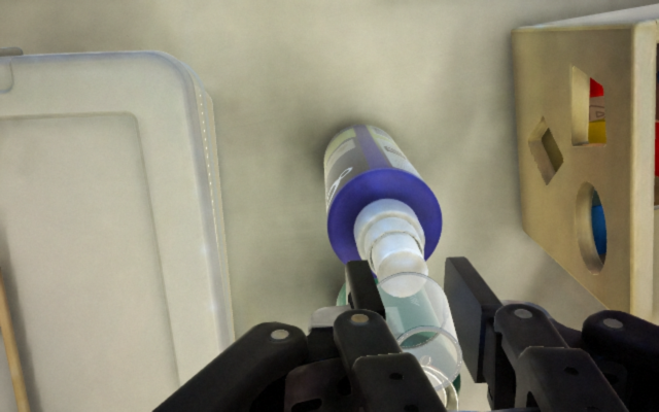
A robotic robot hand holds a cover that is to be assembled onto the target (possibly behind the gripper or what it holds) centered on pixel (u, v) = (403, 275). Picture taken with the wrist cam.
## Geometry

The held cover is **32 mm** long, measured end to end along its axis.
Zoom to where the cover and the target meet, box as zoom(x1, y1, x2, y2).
zoom(300, 200, 500, 400)
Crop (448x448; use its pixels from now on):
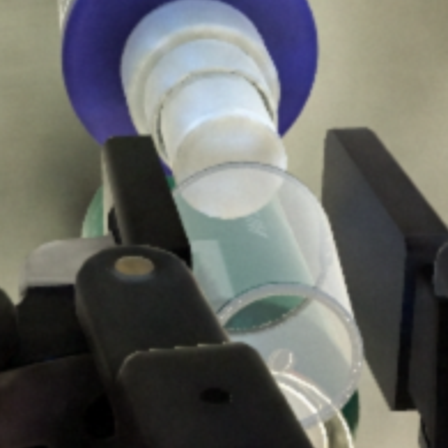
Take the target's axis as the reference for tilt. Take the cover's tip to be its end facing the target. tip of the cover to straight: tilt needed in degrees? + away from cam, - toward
-4°
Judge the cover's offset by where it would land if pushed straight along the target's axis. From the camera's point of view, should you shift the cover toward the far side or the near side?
The near side
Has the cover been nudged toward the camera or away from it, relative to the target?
Away from it
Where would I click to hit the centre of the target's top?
(230, 168)
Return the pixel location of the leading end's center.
(238, 248)
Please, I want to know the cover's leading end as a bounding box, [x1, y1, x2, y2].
[145, 159, 331, 334]
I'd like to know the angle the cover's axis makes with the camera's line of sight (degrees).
25°
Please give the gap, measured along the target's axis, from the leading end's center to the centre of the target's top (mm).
20.1 mm
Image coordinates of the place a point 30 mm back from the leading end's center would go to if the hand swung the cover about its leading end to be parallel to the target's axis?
(279, 371)
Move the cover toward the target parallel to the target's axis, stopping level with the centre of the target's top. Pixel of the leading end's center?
(218, 187)
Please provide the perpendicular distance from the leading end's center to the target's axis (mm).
3.5 mm
